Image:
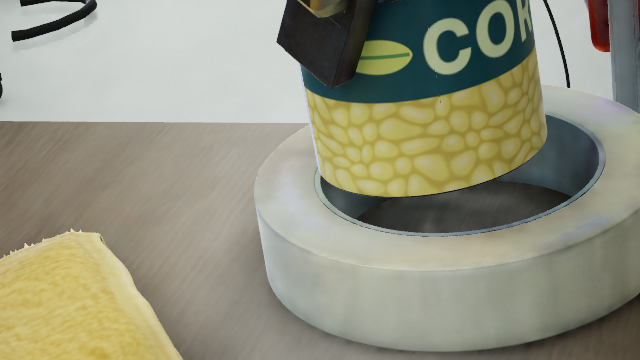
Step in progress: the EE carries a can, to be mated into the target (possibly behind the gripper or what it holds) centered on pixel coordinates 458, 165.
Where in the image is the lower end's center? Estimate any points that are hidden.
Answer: (432, 148)
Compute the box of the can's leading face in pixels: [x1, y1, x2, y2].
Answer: [318, 102, 547, 199]
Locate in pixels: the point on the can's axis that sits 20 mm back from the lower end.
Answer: (420, 81)
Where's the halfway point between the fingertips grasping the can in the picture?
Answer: (400, 34)
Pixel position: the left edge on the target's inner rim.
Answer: (319, 180)
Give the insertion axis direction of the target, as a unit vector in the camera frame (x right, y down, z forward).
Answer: [0.12, 0.89, 0.44]
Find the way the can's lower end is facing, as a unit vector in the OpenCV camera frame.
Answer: [0.17, 0.90, 0.39]
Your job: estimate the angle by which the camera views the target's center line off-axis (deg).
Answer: 63.9
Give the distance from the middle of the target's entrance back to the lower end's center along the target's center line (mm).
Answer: 4
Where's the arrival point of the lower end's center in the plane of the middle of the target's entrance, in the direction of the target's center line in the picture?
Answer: (433, 161)
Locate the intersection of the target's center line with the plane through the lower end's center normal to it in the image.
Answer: (457, 152)
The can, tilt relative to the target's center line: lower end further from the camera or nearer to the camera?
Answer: Nearer
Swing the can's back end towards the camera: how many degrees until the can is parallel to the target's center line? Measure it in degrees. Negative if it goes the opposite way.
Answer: 2.6
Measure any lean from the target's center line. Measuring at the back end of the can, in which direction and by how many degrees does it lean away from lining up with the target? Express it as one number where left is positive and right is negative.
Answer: +3.1°
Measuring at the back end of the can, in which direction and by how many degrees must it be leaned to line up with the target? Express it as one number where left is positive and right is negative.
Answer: -3.1°
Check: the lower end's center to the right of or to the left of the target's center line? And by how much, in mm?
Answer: 7 mm left
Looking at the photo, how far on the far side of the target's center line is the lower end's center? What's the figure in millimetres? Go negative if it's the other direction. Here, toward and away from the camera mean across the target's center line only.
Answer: 4
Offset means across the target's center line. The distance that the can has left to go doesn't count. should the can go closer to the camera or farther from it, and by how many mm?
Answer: closer to the camera, 4 mm
